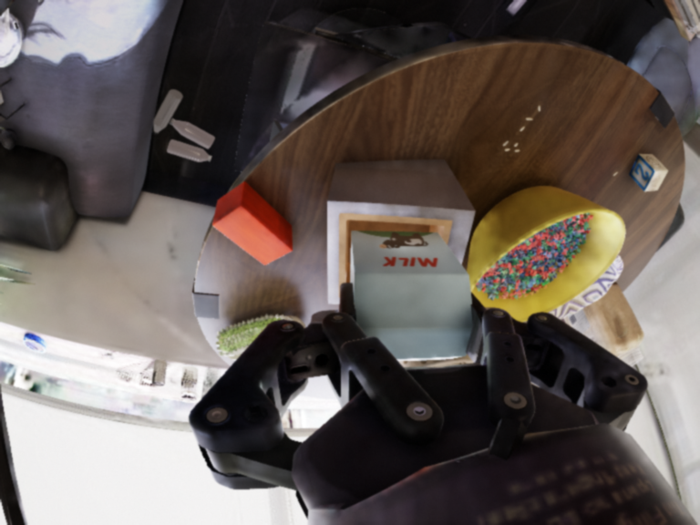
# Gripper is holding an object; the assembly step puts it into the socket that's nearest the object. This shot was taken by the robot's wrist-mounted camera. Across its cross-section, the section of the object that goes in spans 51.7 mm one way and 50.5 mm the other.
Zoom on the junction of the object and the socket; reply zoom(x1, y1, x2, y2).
zoom(240, 120, 520, 400)
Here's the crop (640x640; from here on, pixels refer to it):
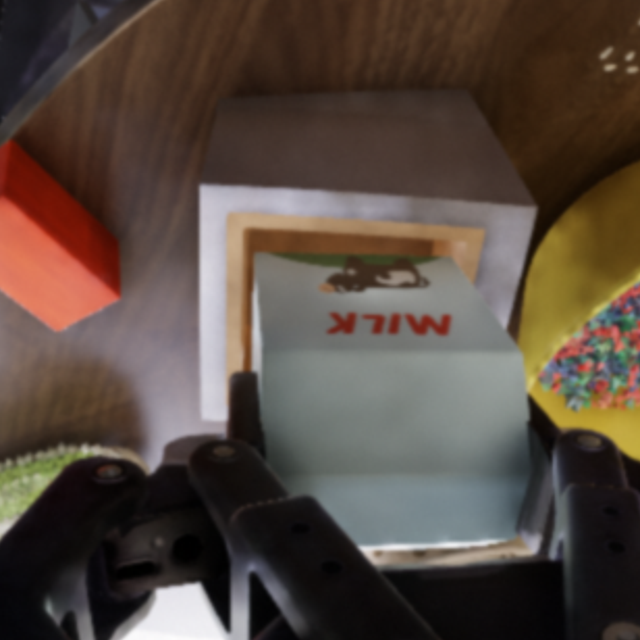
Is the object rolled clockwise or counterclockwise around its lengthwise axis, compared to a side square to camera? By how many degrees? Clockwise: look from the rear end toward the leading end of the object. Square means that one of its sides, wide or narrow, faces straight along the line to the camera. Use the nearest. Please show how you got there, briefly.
Across its leading end, its midline runs from [251, 341] to [441, 342]
Square to the camera, that would run from [256, 369] to [440, 314]
So it's rolled about 19° clockwise
=> Clockwise, 19°
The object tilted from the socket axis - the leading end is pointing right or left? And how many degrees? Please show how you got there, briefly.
Leading end at [348, 342]
50 mm back along its center line: [379, 451]
If it were straight, that would be at [360, 484]
The difference has a component of 21.6 px right
At about 4.7 px/mm, that's 21.6 / 4.7 = 4.6 mm
Its rear end leans asin(4.6 / 50) = 5° that way, so its leading end points left
=> Left, 5°
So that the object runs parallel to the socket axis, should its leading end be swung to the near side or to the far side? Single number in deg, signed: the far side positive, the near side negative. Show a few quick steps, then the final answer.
Leading end at [348, 342]
50 mm back along its center line: [379, 451]
If it were straight, that would be at [360, 484]
The difference has a component of 28.2 px to the near side
At about 3.16 px/mm, that's 28.2 / 3.16 = 8.9 mm
Its rear end leans asin(8.9 / 50) = 10° that way, so its leading end points to the far side
=> -10
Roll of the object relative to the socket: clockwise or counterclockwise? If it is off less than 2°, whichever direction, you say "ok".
ok
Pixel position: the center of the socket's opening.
[346, 324]
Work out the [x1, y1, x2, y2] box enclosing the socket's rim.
[238, 227, 468, 405]
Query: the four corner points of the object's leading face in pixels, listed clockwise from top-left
[254, 251], [453, 255], [429, 421], [250, 421]
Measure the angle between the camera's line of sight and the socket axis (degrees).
37°
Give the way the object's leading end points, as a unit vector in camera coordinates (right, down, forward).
[-0.02, -0.43, 0.90]
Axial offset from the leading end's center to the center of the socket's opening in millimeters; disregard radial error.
6.7 mm
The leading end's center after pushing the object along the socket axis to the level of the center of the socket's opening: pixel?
[347, 327]
